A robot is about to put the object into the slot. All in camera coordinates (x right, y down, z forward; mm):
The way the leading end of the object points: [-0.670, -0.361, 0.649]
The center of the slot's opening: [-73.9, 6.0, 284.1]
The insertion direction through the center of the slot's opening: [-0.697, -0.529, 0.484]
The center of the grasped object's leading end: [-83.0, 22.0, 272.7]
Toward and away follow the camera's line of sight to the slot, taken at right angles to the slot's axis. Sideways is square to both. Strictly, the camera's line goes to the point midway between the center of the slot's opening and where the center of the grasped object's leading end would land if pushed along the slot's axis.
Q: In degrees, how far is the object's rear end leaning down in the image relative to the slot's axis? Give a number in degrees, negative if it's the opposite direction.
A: -3

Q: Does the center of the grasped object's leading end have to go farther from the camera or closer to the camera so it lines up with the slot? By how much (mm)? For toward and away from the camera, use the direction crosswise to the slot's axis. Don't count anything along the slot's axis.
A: Farther, 3.8 mm

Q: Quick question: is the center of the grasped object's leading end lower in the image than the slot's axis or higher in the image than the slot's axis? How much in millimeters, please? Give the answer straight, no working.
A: Lower, 19.9 mm

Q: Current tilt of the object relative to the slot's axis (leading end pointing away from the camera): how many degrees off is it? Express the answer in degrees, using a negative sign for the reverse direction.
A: 13
